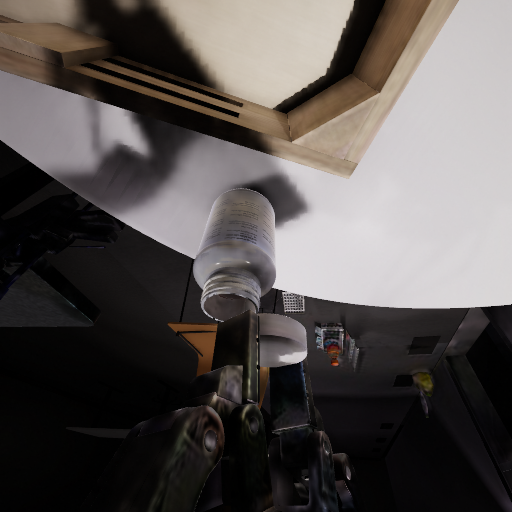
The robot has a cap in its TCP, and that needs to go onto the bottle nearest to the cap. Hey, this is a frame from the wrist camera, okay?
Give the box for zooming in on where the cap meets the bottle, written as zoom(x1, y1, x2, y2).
zoom(160, 200, 360, 400)
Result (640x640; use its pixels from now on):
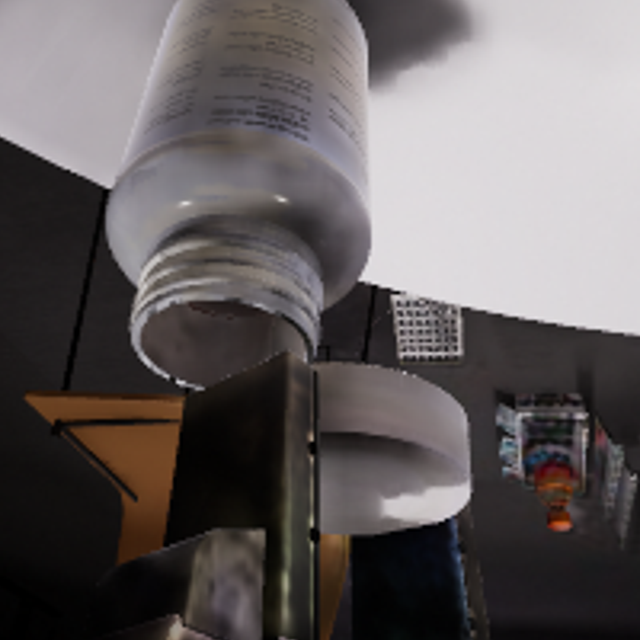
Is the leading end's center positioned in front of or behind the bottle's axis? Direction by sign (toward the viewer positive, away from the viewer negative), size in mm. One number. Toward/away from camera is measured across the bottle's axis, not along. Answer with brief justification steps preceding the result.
Leading end at [345, 425], bottle at [223, 348]
Gap along the axis ≈ 16.2 mm
Pushed straight on, it lands at [346, 341]
Its miss has a component of 17.3 px toward the viewer
Scale that way ≈ 2.94 px/mm
Offset = 17.3 / 2.94 = 5.9 mm
So: 5.9
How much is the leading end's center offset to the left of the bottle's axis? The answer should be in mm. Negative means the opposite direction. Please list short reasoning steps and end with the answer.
Leading end at [345, 425], bottle at [223, 348]
Gap along the axis ≈ 16.2 mm
Pushed straight on, it lands at [346, 341]
Its miss has a component of 122.0 px to the right
Scale that way ≈ 5.43 px/mm
Offset = 122.0 / 5.43 = 22.5 mm
So: -22.5
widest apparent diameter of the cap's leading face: 242 px
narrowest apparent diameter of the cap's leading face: 114 px
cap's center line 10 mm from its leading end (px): [343, 485]
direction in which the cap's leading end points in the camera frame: [0.06, -0.71, 0.70]
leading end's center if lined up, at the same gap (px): [211, 431]
